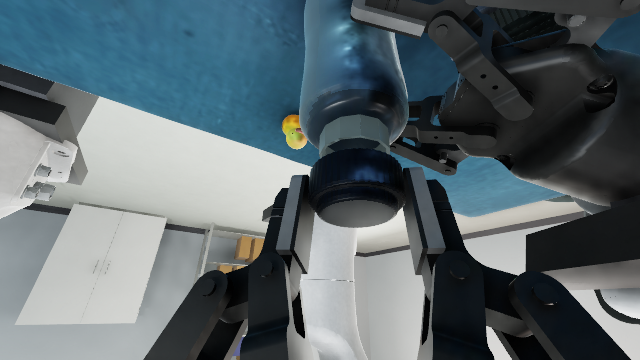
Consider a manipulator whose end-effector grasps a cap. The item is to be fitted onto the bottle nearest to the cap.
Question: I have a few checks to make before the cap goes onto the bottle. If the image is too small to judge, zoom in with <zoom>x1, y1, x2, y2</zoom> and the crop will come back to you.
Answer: <zoom>270, 110, 440, 280</zoom>
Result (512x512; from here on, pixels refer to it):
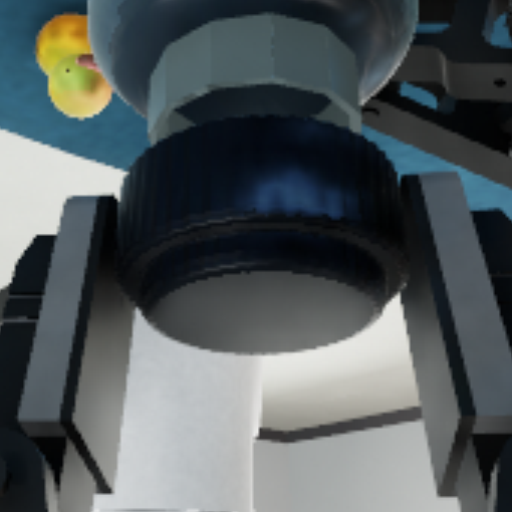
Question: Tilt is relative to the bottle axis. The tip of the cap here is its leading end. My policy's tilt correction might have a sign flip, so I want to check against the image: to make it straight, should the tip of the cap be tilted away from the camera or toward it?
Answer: The tip should be tilted toward the camera.
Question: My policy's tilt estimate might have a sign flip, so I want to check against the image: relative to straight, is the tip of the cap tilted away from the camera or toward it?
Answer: The tip is tilted away from the camera.
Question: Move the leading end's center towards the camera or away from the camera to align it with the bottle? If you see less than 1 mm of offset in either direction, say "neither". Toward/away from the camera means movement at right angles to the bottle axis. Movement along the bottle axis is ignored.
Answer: Away
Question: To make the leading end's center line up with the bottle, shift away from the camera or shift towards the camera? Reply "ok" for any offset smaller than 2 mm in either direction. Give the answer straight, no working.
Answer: Away
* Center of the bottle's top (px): (253, 141)
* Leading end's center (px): (255, 195)
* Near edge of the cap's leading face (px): (252, 111)
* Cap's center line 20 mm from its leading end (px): (259, 317)
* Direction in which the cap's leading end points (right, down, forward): [0.04, -0.87, 0.50]
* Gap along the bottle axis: 13.4 mm
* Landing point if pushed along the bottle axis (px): (252, 120)
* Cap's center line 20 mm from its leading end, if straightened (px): (260, 320)
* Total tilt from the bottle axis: 4°
